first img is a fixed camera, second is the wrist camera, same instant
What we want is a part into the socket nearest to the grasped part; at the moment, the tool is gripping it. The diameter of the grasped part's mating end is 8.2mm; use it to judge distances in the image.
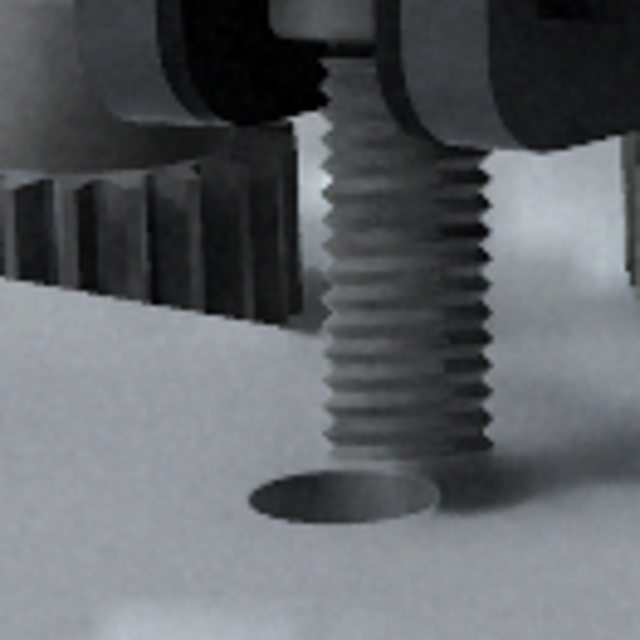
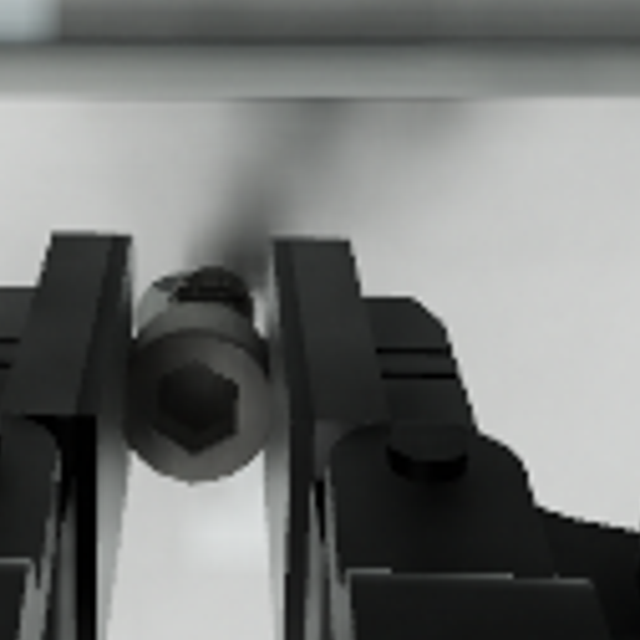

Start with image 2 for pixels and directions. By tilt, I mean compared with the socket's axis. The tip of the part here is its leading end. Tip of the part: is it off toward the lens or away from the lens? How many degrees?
Away from the lens, 12°
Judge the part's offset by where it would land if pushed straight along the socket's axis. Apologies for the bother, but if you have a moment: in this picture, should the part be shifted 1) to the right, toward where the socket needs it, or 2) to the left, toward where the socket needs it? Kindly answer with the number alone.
2
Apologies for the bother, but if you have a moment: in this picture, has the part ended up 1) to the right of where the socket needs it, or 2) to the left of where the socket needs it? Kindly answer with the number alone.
1
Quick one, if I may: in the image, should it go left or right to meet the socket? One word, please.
left
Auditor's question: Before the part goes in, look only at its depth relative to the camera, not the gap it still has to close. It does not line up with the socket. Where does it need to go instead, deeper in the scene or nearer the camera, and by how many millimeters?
Deeper in the scene, 1.5 mm
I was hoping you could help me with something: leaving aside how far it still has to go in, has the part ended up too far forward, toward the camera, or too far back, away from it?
forward
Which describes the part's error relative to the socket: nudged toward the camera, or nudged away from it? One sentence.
It's nudged toward the camera.
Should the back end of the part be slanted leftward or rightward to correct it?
It should be slanted rightward.
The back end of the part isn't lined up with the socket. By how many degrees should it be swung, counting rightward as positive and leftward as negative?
+5°
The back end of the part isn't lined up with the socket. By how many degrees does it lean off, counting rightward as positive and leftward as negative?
-5°
